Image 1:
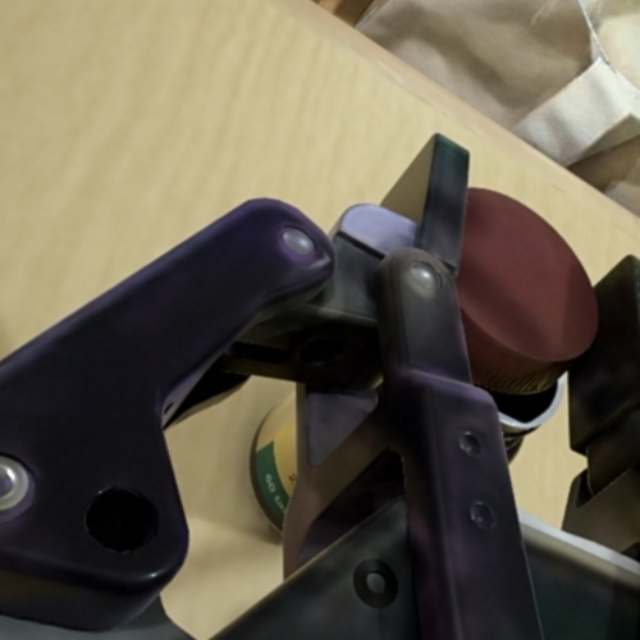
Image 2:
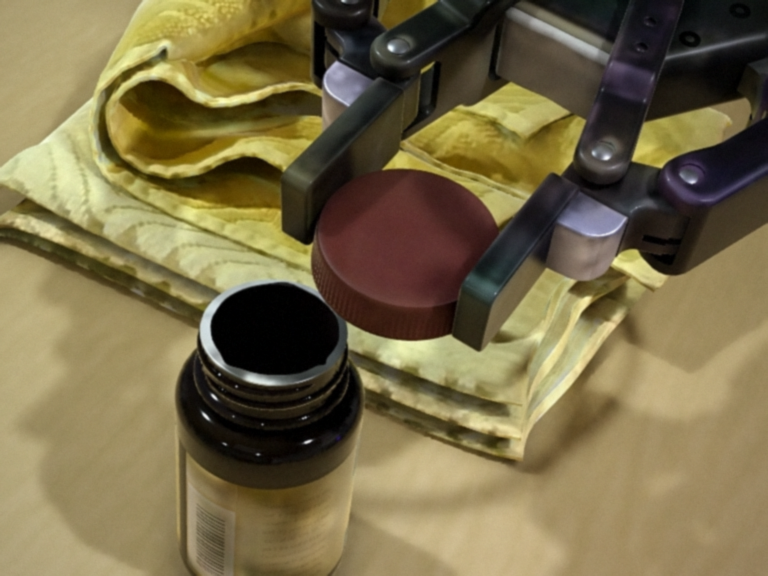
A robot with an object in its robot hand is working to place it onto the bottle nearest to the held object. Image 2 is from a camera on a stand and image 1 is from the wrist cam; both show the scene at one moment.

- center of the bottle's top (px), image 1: (509, 355)
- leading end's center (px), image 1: (486, 300)
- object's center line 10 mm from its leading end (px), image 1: (516, 272)
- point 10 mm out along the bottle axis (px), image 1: (537, 338)
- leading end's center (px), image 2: (404, 266)
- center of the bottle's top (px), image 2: (274, 329)
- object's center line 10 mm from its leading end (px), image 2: (409, 236)
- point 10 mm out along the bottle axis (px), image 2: (276, 298)
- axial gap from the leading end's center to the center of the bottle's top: 25.6 mm
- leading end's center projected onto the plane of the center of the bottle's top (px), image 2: (392, 345)
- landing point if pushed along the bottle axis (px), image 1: (411, 351)
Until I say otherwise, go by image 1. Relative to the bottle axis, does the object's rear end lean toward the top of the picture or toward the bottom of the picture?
up
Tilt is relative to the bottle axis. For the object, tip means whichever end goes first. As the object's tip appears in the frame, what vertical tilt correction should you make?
Tip tilted up
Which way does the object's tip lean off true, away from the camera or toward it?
Toward
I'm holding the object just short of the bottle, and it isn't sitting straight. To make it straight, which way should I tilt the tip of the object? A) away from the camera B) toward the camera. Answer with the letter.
A
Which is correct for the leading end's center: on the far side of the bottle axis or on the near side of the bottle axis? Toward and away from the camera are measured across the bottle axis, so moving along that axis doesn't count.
near side
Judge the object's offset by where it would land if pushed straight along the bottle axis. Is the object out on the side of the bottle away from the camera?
No
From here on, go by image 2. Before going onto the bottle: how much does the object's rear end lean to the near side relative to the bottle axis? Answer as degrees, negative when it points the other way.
7.8
